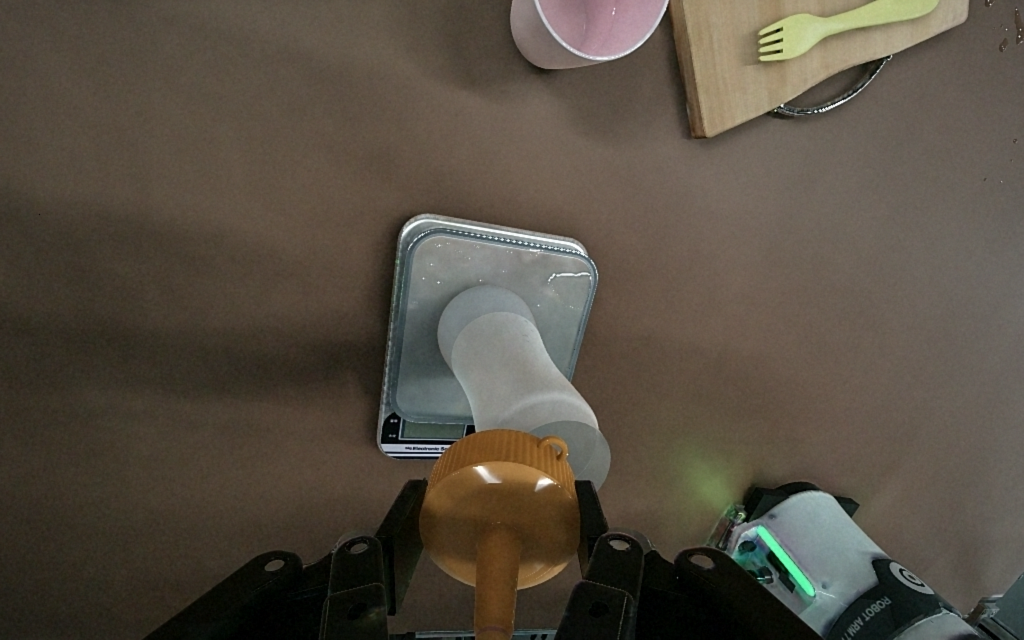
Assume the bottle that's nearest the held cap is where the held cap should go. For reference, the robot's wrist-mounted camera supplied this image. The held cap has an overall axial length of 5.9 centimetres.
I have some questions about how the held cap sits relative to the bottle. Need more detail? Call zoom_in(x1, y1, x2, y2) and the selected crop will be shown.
zoom_in(270, 280, 630, 640)
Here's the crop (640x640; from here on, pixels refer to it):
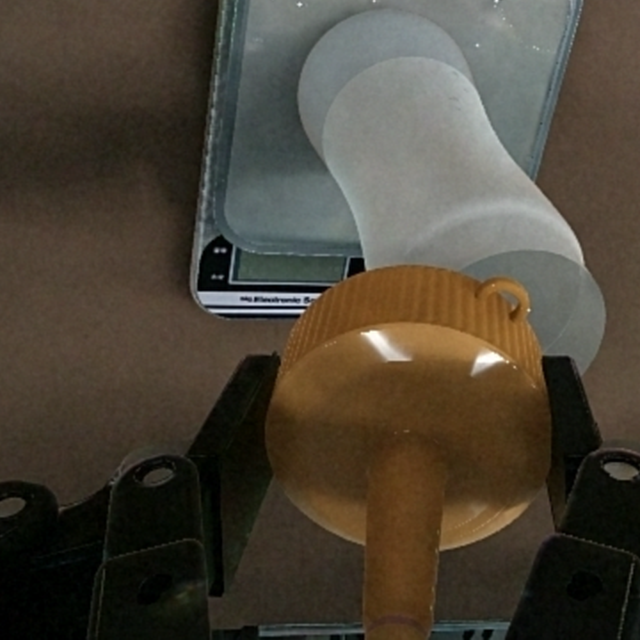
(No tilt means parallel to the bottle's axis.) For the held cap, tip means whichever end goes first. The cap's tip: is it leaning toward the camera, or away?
away
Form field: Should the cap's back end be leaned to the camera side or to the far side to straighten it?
The back end should be leaned 7° to the far side.
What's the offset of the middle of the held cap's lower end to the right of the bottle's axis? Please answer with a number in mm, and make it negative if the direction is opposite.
-21
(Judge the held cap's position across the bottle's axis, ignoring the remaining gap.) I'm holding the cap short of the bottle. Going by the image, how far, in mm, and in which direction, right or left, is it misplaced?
21 mm, left
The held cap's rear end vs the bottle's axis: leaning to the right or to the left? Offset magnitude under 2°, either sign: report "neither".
left
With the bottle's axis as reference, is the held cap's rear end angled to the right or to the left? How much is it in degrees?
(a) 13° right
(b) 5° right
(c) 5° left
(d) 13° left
d
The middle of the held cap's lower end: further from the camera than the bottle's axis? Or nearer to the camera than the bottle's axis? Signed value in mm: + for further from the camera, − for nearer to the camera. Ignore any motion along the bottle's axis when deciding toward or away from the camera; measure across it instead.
-9
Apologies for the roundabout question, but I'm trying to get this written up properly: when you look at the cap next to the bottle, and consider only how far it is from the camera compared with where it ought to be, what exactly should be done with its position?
Move it farther from the camera
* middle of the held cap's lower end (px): (413, 376)
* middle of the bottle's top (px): (487, 303)
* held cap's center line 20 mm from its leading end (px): (408, 456)
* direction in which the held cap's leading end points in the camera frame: [0.02, -0.32, 0.95]
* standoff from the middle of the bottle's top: 21 mm
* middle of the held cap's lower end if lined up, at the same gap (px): (517, 365)
